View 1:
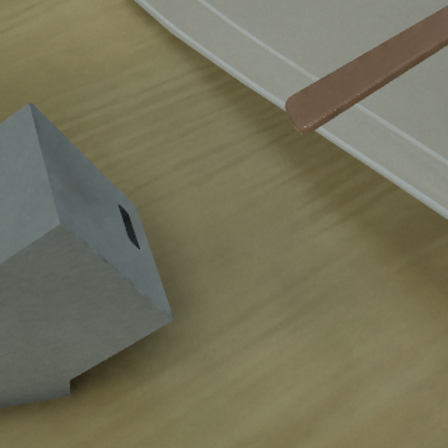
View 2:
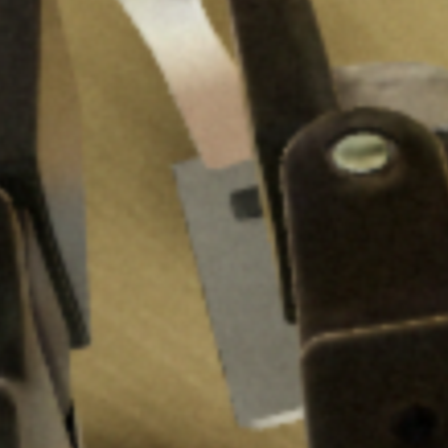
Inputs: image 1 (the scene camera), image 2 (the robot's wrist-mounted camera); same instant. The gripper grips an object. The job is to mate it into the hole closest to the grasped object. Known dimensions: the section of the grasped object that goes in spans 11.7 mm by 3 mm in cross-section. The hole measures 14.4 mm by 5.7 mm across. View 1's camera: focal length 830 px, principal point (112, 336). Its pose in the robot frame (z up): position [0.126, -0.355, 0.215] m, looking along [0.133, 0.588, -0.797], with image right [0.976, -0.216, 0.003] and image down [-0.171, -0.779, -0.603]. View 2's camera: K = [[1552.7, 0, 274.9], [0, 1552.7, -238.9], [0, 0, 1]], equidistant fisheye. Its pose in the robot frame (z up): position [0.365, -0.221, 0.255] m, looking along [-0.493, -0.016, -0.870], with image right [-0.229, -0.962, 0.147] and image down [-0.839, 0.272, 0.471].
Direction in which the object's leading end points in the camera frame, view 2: [0.10, 0.45, 0.89]
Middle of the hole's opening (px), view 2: (270, 197)

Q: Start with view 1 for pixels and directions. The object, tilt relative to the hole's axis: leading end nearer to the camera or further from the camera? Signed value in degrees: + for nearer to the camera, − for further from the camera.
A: 0
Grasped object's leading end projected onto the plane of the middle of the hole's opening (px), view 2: (278, 205)

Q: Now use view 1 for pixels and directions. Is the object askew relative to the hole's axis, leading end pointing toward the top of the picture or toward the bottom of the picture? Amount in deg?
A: Up, 1°
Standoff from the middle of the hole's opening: 49 mm
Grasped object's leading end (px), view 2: (243, 152)
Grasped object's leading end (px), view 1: (290, 120)
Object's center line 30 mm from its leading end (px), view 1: (405, 50)
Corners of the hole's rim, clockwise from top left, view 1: (117, 202), (128, 213), (140, 250), (129, 240)
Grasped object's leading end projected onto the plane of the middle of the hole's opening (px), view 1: (126, 225)
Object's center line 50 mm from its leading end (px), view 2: (192, 60)
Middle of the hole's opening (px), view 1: (128, 226)
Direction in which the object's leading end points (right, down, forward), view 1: [-0.83, 0.46, 0.33]

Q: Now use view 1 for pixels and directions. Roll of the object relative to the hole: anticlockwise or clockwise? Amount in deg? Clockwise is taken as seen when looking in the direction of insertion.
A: Anticlockwise, 4°
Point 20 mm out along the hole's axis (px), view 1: (192, 186)
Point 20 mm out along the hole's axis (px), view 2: (257, 177)

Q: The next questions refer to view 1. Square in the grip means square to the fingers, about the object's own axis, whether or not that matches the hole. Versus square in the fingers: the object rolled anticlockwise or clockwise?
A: Anticlockwise

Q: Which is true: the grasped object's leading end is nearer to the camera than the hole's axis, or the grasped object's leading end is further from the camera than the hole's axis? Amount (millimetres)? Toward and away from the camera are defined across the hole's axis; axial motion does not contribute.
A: Nearer, 2 mm

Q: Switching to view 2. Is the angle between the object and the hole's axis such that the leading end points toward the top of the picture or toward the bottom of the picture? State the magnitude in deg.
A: Down, 1°

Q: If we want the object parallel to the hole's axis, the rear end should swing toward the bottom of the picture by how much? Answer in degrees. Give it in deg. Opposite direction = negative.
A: +1
